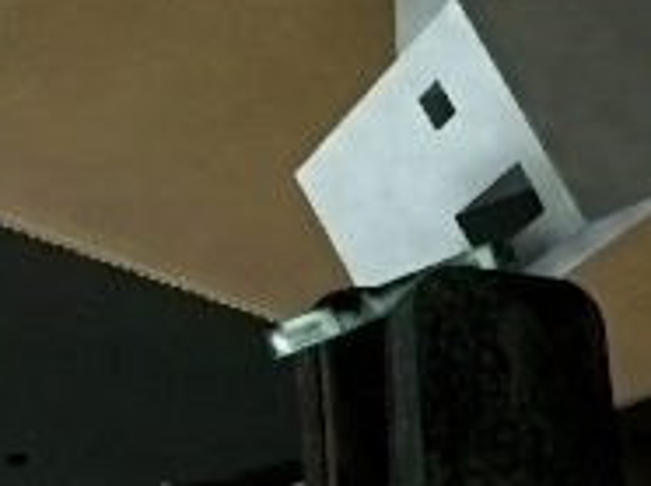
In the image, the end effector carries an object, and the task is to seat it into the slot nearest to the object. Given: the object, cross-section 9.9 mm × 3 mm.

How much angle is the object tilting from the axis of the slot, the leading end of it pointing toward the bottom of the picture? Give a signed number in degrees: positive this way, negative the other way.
0
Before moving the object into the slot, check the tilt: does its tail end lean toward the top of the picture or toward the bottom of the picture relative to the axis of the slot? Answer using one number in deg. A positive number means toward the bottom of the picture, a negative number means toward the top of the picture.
0
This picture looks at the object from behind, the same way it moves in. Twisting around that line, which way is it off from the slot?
Clockwise.
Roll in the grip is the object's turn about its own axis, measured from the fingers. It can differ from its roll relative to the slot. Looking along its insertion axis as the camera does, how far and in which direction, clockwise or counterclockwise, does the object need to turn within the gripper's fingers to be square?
It needs to turn 11° counterclockwise in the fingers.
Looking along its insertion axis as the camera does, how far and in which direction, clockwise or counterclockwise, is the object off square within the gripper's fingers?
It's 11° clockwise off square in the fingers.
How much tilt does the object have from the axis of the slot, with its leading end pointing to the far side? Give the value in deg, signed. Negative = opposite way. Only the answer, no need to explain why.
-6
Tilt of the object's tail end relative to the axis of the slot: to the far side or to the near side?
Far side
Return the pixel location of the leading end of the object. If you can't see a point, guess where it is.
(487, 258)
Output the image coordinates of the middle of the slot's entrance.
(498, 213)
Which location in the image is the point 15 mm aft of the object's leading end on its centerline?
(375, 303)
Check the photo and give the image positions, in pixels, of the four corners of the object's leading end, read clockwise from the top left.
(458, 255), (508, 234), (518, 261), (468, 280)
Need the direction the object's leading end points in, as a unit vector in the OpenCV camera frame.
[0.78, -0.33, 0.53]
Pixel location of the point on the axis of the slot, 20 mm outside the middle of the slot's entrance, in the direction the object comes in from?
(360, 265)
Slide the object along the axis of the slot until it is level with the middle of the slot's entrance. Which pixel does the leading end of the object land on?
(513, 247)
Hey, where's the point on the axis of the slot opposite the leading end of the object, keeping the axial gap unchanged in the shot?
(472, 223)
